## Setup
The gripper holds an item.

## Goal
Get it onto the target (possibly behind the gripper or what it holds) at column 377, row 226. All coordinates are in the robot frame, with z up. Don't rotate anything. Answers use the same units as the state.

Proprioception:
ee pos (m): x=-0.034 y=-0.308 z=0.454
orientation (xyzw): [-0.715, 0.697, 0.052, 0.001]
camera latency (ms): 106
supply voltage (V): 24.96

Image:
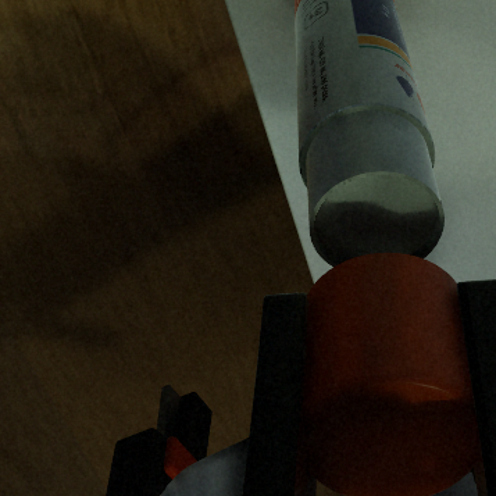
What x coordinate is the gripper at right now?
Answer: -0.034
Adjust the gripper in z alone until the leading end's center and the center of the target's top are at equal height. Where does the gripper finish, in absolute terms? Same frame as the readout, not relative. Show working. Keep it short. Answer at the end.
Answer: Now at x=-0.034 y=-0.308 z=0.454
Move by x=0.000 y=0.000 z=-0.012
x: -0.034 + 0.000 = -0.034
y: -0.308 + 0.000 = -0.308
z: 0.454 - 0.012 = 0.442
So: x=-0.034 y=-0.308 z=0.442
